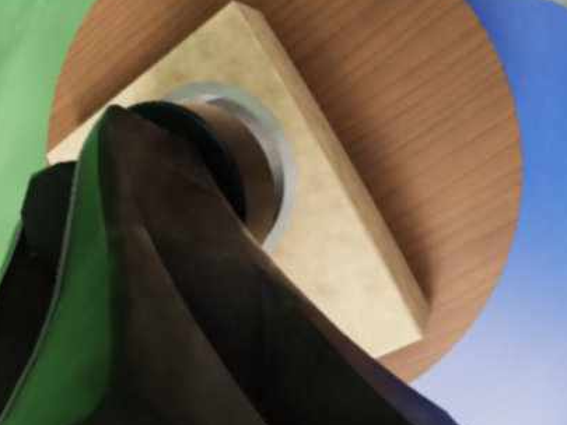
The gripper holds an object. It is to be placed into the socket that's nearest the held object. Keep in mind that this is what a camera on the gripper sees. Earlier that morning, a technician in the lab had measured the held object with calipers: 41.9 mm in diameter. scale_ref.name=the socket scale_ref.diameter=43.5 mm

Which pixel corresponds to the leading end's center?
(192, 192)
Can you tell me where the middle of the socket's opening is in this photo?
(204, 180)
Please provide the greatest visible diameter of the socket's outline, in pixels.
169
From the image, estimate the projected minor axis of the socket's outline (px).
146
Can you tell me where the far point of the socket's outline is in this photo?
(138, 194)
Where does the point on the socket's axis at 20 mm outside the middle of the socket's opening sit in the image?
(157, 189)
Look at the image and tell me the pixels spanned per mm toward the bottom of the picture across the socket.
3.9
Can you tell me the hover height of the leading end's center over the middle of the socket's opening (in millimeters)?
11.0
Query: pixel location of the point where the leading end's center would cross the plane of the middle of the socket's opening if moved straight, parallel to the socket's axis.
(216, 186)
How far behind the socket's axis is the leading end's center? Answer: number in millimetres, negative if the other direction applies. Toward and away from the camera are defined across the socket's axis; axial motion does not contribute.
-3.0
